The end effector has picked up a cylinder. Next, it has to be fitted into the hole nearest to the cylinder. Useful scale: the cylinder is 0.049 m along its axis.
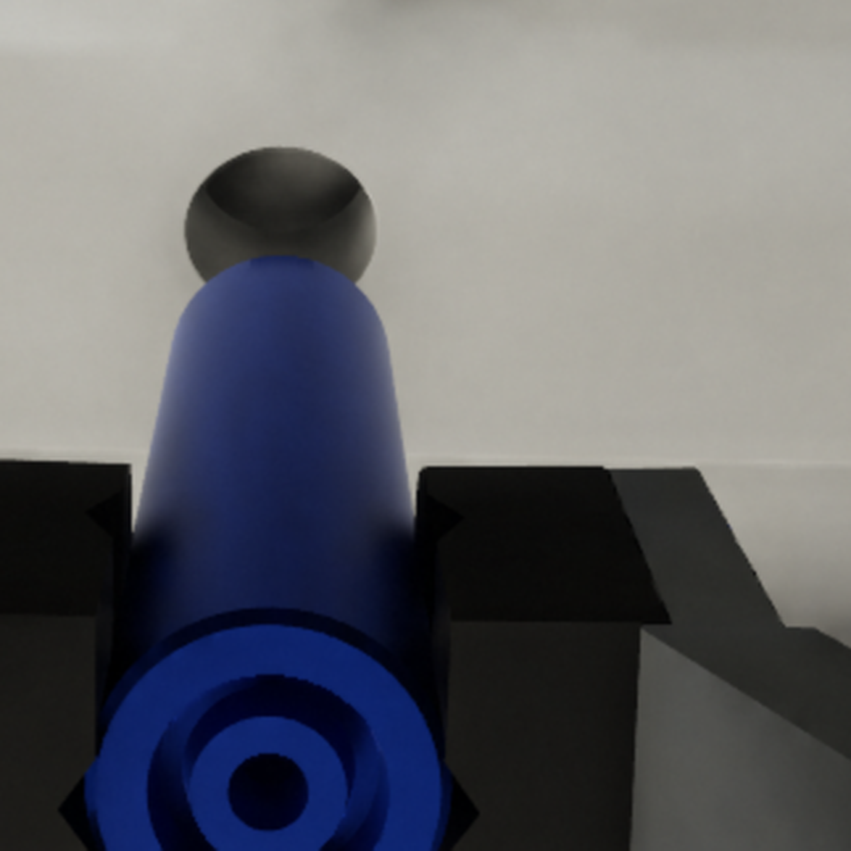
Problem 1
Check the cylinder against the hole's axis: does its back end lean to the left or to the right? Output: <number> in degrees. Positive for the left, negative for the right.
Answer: 0.3

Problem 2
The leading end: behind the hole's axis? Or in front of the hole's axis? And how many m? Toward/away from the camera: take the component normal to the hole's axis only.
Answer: 0.0045 m in front

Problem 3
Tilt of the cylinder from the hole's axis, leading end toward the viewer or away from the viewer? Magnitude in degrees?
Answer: 14.9° away
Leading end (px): (280, 360)
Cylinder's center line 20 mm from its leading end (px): (276, 485)
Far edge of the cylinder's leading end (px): (278, 467)
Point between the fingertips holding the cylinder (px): (272, 575)
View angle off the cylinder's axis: 21.3°
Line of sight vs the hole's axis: 32.0°
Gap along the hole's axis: 0.0244 m
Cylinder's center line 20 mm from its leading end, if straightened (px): (277, 561)
